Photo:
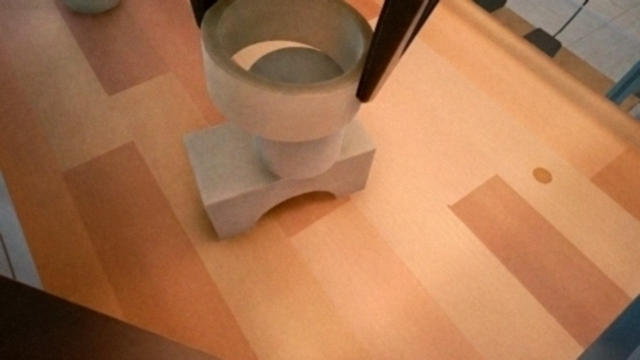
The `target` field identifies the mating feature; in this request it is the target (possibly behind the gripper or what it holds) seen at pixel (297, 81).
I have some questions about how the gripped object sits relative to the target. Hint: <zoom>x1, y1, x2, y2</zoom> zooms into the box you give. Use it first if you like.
<zoom>160, 0, 440, 280</zoom>
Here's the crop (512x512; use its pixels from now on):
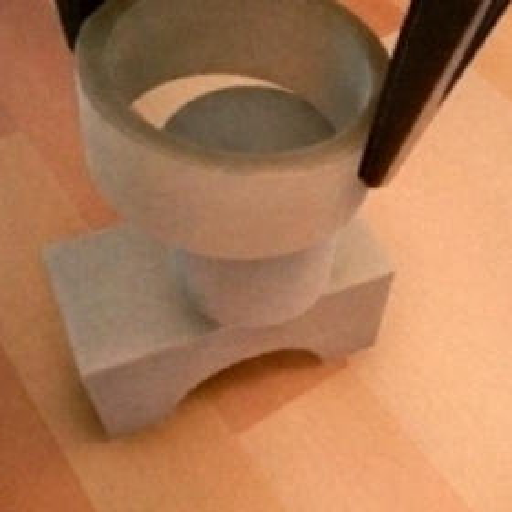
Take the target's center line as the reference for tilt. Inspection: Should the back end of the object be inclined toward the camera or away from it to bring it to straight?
The back end should be inclined 2° toward the camera.
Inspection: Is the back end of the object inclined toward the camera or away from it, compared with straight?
The back end is inclined 2° away from the camera.
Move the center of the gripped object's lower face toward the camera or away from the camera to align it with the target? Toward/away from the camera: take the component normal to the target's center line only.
Away
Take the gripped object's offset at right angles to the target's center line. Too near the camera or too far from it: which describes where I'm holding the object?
Too near the camera.
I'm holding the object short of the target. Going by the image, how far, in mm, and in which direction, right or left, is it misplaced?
3 mm, left
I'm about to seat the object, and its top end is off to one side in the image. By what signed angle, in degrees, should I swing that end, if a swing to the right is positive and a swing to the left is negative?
-6°
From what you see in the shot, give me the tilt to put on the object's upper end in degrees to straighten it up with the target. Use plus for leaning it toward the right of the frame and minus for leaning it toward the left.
-6°
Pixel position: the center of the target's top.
(251, 149)
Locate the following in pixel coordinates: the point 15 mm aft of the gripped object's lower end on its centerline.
(241, 59)
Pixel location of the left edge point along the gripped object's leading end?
(86, 139)
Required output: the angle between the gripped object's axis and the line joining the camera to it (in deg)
48 degrees
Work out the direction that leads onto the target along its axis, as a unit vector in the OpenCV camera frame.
[-0.04, 0.51, 0.86]
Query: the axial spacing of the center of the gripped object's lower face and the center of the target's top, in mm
3 mm
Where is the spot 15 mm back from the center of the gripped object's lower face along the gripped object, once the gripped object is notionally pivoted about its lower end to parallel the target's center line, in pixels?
(228, 61)
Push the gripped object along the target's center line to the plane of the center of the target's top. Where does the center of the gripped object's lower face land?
(233, 166)
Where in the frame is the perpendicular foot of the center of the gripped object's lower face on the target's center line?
(251, 132)
